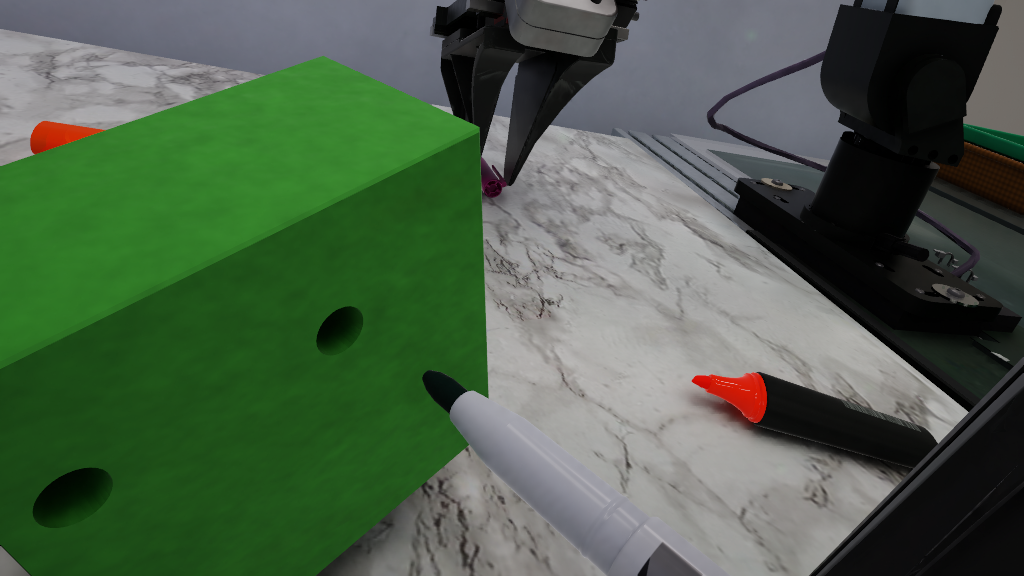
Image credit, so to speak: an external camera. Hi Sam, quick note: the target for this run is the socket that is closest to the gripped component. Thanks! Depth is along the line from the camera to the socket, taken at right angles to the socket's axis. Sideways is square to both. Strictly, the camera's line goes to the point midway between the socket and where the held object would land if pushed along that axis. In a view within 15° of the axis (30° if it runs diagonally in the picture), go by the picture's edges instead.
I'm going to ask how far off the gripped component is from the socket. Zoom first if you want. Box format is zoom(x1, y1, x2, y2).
zoom(180, 170, 550, 540)
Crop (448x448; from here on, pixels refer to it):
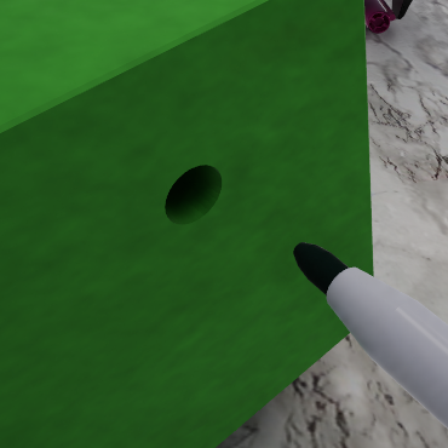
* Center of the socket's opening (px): (194, 195)
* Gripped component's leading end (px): (296, 246)
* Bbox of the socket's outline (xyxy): [165, 165, 221, 224]
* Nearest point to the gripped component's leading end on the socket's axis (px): (289, 271)
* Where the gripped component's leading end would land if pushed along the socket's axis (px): (198, 170)
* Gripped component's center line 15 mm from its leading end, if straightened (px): (379, 310)

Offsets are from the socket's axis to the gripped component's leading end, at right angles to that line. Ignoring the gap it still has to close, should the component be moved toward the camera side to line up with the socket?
No

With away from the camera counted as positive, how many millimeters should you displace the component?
2.6 mm

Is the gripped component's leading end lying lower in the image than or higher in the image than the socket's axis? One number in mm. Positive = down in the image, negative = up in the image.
-3.0

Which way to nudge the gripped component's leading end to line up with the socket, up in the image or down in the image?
Down

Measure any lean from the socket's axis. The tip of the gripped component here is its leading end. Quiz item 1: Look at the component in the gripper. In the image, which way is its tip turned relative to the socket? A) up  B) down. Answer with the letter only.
A

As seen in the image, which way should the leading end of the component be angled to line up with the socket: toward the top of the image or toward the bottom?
bottom
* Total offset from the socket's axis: 4.0 mm
